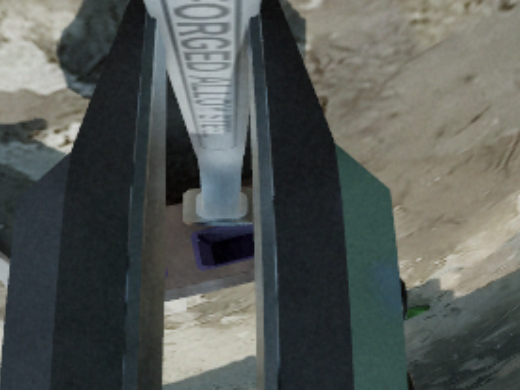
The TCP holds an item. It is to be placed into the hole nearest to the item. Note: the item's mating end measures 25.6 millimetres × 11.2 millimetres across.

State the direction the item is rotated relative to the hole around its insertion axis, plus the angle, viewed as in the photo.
clockwise, 13°
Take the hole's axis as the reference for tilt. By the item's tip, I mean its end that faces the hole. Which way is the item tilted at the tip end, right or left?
Left
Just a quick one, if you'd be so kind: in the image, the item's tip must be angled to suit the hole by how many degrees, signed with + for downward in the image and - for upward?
+6°
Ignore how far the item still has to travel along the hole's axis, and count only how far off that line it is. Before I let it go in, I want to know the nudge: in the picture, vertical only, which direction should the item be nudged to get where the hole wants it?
Down
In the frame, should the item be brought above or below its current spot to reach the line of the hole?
Below
